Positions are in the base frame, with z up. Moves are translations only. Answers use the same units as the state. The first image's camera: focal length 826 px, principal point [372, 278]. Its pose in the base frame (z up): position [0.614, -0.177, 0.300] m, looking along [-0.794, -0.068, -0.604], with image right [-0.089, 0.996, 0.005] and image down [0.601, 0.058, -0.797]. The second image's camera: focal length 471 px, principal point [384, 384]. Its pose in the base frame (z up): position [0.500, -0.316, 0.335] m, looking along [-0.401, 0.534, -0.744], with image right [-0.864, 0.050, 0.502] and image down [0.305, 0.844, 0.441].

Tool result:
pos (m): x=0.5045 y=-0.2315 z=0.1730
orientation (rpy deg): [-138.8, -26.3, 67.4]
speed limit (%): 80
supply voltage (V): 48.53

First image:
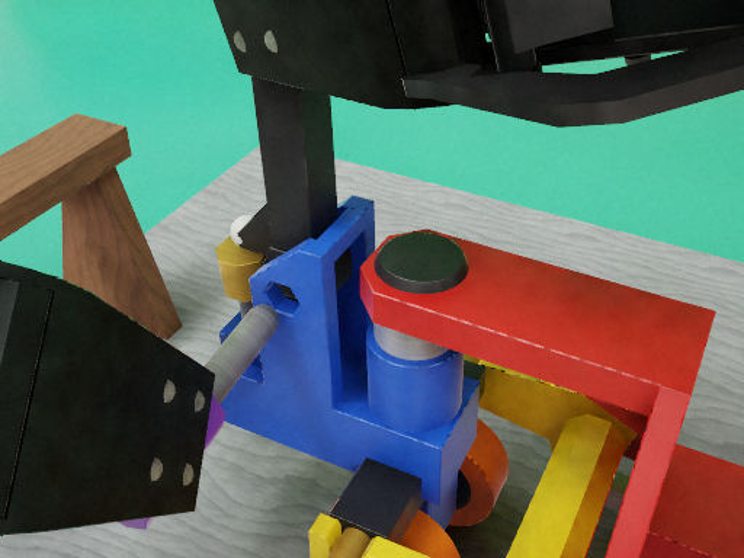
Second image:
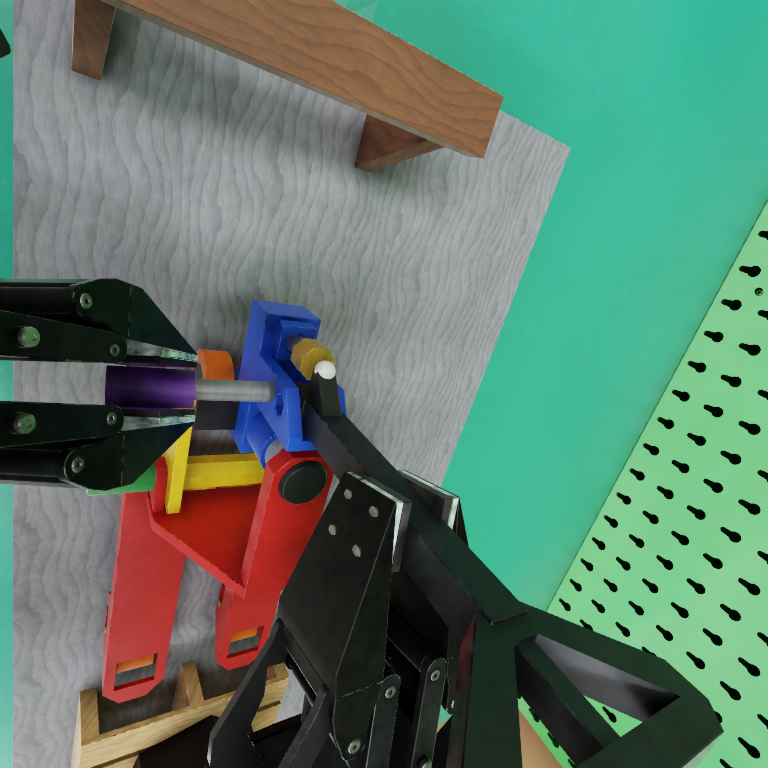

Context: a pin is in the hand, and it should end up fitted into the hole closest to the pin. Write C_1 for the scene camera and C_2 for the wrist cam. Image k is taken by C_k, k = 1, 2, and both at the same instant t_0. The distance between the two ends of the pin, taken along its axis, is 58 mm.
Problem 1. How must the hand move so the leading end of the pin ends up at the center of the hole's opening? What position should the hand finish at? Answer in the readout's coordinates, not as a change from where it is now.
x=0.5046 y=-0.2280 z=0.1777
